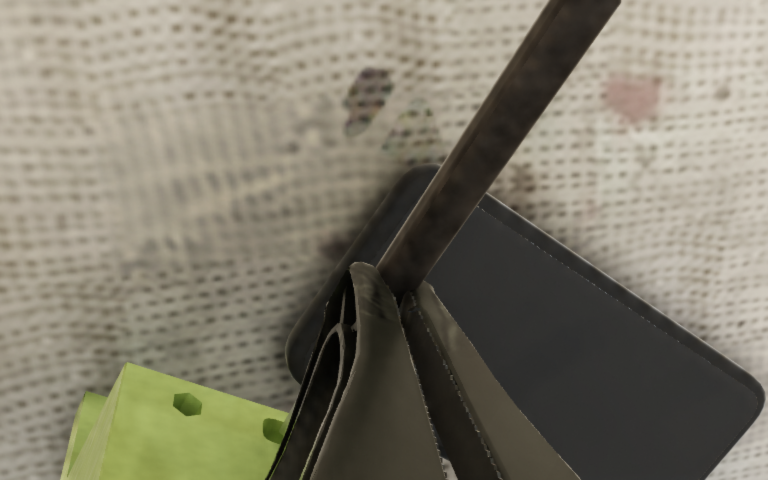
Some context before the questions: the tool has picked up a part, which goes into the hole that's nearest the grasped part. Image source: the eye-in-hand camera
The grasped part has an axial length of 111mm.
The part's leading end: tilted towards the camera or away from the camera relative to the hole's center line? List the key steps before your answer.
If it were straight, the part would be seen about 51° from end-on
It's seen about 38° from end-on
Its tail end leans 51 - 38 = 13° towards the camera, so its leading end points away from the camera
Answer: Away
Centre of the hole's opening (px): (280, 432)
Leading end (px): (291, 433)
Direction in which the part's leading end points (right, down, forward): [-0.43, 0.68, 0.60]
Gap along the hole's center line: 3.2 mm
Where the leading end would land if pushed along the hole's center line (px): (284, 443)
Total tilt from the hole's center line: 12°
